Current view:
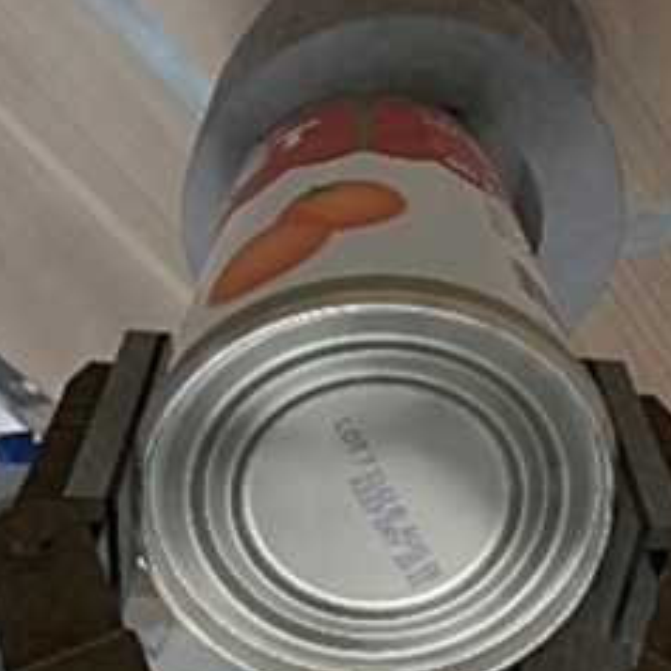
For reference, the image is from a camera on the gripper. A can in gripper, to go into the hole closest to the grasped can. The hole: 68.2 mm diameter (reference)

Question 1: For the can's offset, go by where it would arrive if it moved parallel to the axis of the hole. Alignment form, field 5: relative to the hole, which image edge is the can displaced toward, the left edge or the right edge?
Left edge
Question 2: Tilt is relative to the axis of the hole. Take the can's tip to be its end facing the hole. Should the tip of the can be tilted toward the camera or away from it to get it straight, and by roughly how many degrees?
Toward the camera, 6.6°
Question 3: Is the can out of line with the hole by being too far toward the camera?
Yes
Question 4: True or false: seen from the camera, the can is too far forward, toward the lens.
True
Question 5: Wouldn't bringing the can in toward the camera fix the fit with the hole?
No
